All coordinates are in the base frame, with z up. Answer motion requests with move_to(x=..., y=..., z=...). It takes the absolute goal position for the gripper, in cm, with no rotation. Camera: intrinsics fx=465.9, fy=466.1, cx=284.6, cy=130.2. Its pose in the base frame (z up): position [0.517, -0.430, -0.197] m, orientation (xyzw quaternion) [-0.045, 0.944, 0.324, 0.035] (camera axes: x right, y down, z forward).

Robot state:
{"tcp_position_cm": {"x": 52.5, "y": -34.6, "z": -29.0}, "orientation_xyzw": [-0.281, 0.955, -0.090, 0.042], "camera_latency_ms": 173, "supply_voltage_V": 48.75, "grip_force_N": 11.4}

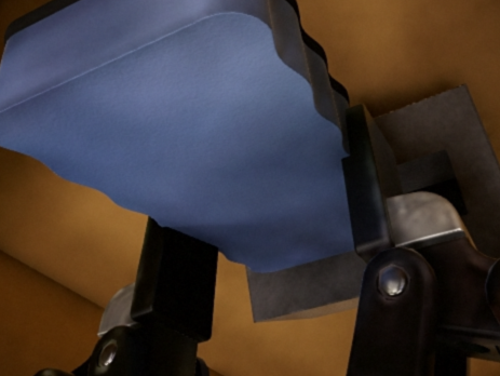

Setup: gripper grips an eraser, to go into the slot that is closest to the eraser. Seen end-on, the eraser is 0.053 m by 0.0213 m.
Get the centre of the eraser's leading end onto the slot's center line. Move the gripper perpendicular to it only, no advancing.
move_to(x=51.1, y=-35.7, z=-29.3)
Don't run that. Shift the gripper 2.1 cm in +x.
move_to(x=54.6, y=-34.6, z=-29.0)
